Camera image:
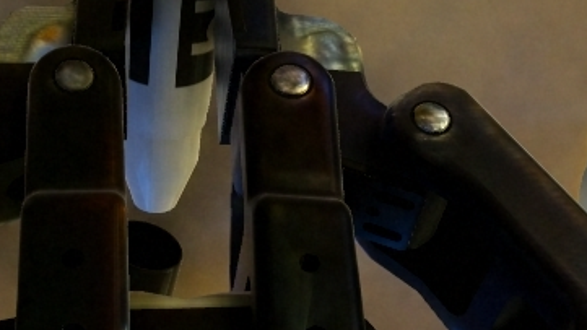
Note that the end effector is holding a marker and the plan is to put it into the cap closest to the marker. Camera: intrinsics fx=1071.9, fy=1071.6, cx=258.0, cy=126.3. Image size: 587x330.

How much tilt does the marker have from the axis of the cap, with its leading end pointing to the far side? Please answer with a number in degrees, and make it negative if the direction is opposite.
3
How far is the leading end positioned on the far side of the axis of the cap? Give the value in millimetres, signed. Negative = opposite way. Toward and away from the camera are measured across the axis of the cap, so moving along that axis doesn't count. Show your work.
Leading end at (155, 199), cap at (144, 245)
Gap along the axis ≈ 14.7 mm
Pushed straight in, it lands at (133, 261)
Its miss has a component of 18.9 px to the near side
Scale that way ≈ 3.11 px/mm
Offset = 18.9 / 3.11 = 6.1 mm
Answer: -6.1
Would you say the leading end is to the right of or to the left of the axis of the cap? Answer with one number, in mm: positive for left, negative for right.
1.0
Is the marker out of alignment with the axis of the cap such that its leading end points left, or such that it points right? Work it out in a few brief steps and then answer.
Leading end at (155, 199)
30 mm back along its center line: (164, 55)
If it were straight, that would be at (204, 60)
The difference has a component of 38.6 px left
At about 5.92 px/mm, that's 38.6 / 5.92 = 6.5 mm
Its tail end leans asin(6.5 / 30) = 13° that way, so its leading end points right
Answer: right
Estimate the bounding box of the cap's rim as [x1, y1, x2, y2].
[108, 221, 180, 269]
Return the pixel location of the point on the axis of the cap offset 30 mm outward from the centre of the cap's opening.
(190, 117)
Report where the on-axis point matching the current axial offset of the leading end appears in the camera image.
(166, 184)
